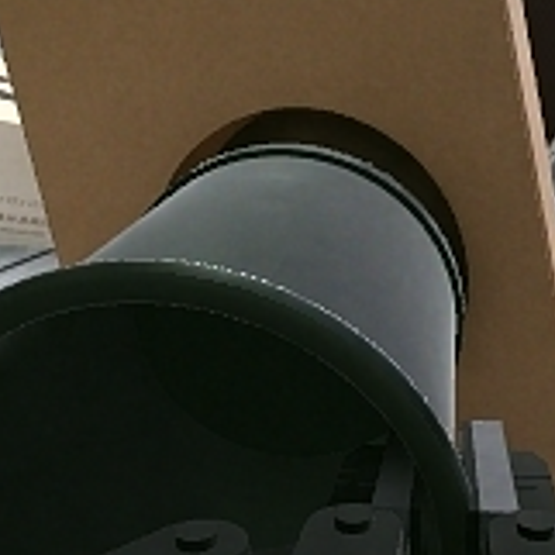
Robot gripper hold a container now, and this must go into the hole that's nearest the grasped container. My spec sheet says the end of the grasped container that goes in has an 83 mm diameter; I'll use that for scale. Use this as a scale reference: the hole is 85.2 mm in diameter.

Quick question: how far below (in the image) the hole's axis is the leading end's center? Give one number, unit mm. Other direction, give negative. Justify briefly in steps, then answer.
Leading end at (293, 310), hole at (303, 274)
Gap along the axis ≈ 12.4 mm
Pushed straight in, it lands at (309, 295)
Its miss has a component of 20.7 px down in the image
Scale that way ≈ 3.75 px/mm
Offset = 20.7 / 3.75 = 5.5 mm
=> 5.5
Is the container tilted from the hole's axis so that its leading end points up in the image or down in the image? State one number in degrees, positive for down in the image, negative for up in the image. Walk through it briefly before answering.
Leading end at (293, 310)
50 mm back along its center line: (245, 409)
If it were straight, that would be at (204, 391)
The difference has a component of 16.8 px down in the image
At about 4.89 px/mm, that's 16.8 / 4.89 = 3.4 mm
Its rear end leans asin(3.4 / 50) = 4° that way, so its leading end points up in the image
=> -4
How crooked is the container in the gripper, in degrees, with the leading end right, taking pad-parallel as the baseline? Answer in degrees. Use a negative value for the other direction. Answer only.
0
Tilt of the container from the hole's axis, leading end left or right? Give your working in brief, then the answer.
Leading end at (293, 310)
50 mm back along its center line: (245, 409)
If it were straight, that would be at (204, 391)
The difference has a component of 38.7 px right
At about 4.91 px/mm, that's 38.7 / 4.91 = 7.9 mm
Its rear end leans asin(7.9 / 50) = 9° that way, so its leading end points left
=> Left
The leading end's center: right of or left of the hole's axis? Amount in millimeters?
1.5 mm right
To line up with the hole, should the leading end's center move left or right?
Left
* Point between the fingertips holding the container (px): (446, 491)
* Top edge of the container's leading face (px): (285, 143)
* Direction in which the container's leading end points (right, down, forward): [0.05, -0.28, 0.96]
